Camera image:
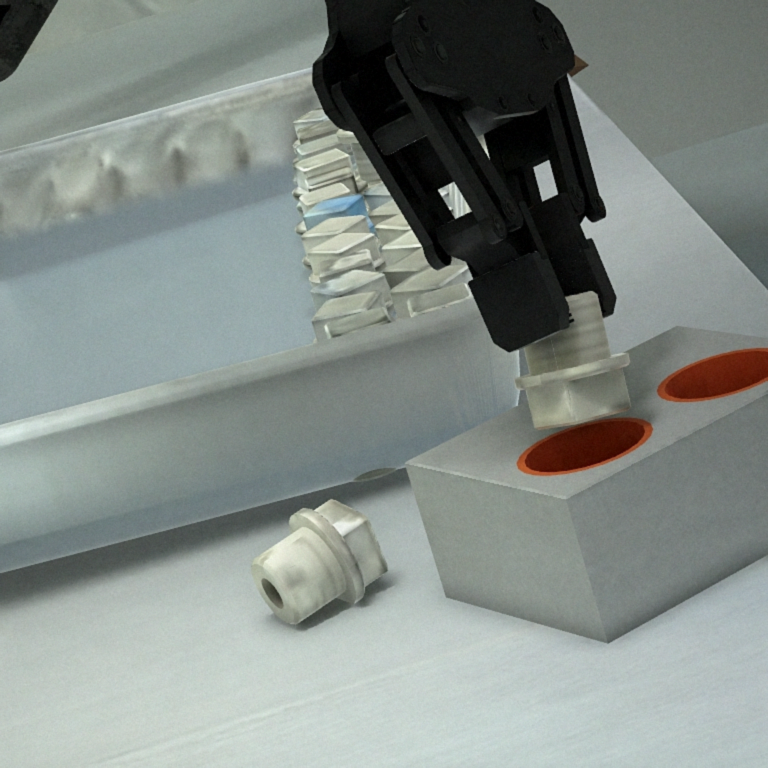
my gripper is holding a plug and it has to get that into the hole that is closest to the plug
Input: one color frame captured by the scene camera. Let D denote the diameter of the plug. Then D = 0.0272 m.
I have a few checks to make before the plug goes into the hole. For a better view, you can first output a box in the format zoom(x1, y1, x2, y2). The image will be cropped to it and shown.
zoom(480, 290, 720, 530)
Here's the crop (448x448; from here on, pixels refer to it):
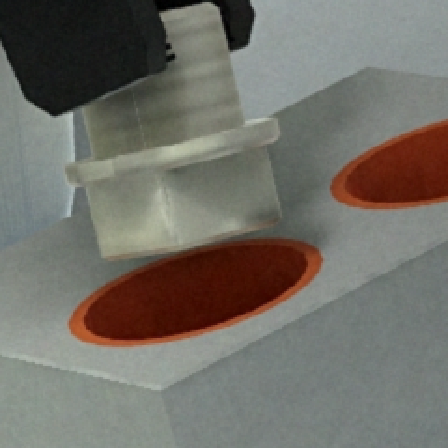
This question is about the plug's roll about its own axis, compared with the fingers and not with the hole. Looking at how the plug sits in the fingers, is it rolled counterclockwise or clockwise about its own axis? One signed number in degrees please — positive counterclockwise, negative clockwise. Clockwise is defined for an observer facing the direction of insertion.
-30
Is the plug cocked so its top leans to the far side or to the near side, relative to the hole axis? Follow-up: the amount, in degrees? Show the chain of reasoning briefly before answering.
If it were straight, the plug would be seen about 72° from end-on
It's seen about 87° from end-on
Its top leans 87 - 72 = 15° to the far side, so its bottom points to the near side
Final answer: far side, 15 deg
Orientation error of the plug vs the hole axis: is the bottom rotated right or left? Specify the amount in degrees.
left, 3 deg
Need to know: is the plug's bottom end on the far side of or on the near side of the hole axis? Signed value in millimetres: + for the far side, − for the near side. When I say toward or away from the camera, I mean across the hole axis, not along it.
0.7
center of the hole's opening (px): (195, 291)
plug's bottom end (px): (192, 242)
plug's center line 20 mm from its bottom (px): (156, 87)
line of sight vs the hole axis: 71 deg
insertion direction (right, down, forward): [0.28, 0.92, 0.28]
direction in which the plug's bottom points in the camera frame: [0.23, 0.97, 0.03]
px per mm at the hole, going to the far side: 2.6
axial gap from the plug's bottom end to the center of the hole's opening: 6.0 mm
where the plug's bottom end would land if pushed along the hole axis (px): (205, 286)
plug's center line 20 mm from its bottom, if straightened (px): (150, 96)
